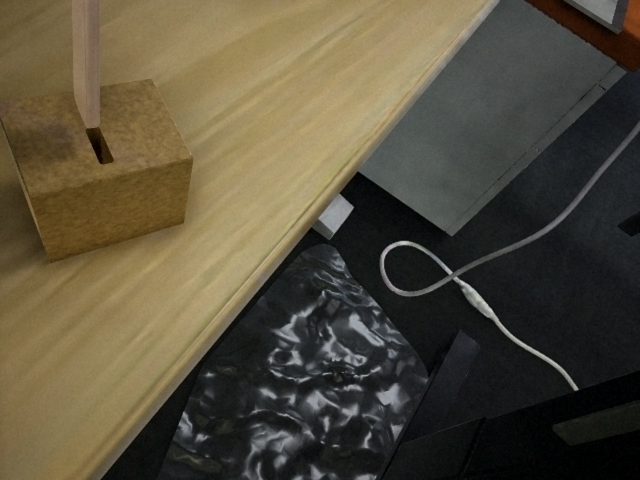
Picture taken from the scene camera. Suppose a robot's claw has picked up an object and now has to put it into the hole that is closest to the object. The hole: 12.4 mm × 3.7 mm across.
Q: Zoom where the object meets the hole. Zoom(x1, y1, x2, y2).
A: zoom(0, 0, 230, 230)
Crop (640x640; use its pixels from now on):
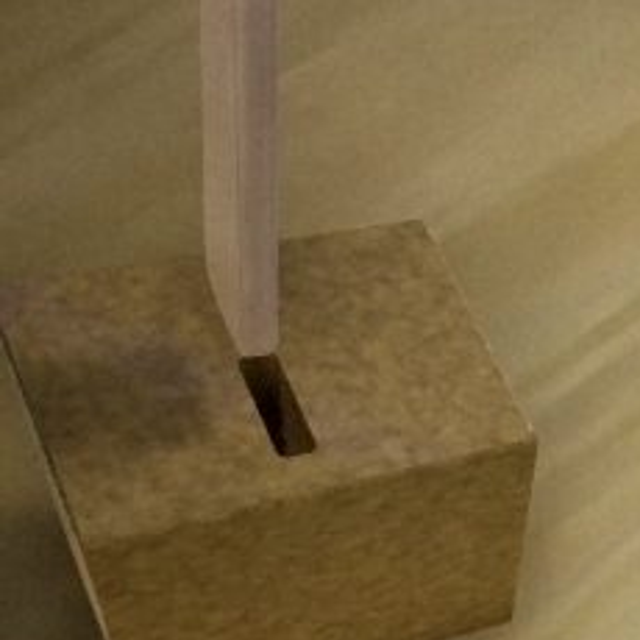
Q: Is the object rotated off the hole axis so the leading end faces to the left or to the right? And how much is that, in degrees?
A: Left, 4 deg
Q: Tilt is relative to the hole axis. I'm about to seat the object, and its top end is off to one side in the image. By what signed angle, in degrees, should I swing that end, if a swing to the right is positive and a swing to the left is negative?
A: -4°
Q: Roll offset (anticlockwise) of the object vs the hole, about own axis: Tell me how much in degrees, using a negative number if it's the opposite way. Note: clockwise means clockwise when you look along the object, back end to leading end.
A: -2
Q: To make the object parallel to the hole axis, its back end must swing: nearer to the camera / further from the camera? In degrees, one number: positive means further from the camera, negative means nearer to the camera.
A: -1
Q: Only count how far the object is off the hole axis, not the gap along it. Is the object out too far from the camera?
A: Yes
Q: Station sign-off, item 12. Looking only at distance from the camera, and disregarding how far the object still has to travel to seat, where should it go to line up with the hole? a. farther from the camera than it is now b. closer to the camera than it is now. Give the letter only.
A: b
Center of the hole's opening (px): (277, 404)
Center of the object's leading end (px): (240, 319)
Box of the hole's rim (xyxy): [237, 353, 316, 456]
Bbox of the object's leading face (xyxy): [204, 272, 277, 368]
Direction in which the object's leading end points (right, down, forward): [-0.36, 0.49, 0.79]
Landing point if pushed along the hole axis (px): (248, 384)
